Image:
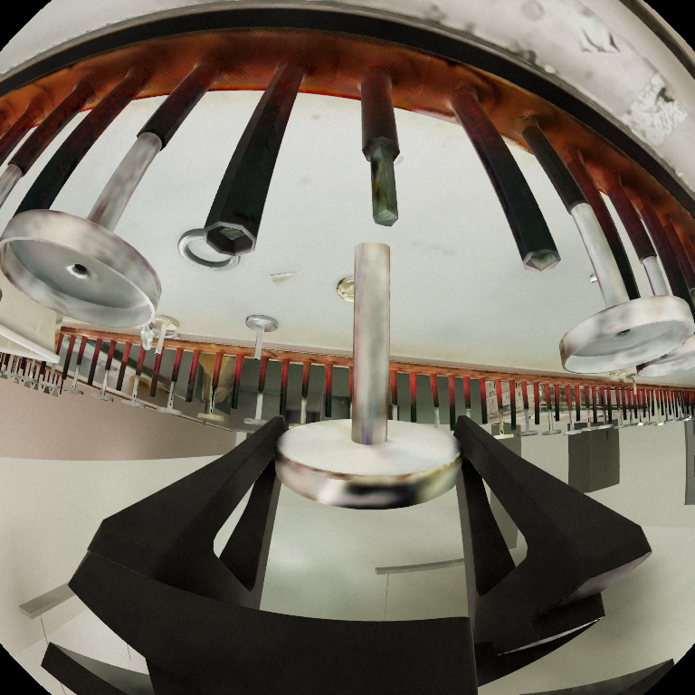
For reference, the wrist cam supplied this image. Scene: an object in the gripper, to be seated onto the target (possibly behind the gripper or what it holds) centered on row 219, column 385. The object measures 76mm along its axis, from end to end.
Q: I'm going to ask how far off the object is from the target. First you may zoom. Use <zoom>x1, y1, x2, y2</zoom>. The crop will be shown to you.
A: <zoom>290, 190, 450, 350</zoom>
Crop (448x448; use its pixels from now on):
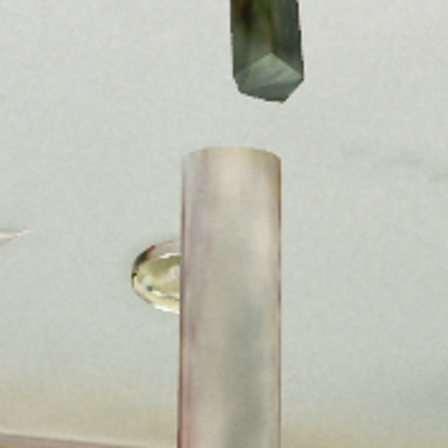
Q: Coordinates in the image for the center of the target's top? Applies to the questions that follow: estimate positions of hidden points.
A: x=268, y=83
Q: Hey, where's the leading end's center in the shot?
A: x=231, y=161
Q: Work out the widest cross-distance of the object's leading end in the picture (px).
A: 99 px
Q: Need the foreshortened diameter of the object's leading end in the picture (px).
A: 30 px
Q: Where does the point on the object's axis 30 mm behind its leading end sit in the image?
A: x=229, y=402
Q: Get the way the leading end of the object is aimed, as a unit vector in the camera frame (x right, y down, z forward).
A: [0.02, -1.00, -0.01]
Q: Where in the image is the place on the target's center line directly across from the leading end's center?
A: x=269, y=129
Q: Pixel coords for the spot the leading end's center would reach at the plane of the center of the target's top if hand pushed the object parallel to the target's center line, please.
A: x=231, y=116
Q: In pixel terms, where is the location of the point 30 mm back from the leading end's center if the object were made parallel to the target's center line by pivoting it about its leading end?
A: x=225, y=383
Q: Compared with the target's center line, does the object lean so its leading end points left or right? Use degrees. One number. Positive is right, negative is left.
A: 0
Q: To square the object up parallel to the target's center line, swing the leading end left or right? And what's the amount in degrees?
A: 0°
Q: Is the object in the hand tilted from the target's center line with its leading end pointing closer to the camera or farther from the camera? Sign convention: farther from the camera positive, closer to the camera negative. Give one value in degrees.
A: -20
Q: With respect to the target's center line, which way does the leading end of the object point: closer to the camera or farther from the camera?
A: Closer
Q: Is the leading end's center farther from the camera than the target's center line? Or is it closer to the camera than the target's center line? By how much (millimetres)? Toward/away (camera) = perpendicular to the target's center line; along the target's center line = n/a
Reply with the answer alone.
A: Farther, 6 mm
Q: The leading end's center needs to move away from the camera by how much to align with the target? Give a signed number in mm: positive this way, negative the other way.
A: -6
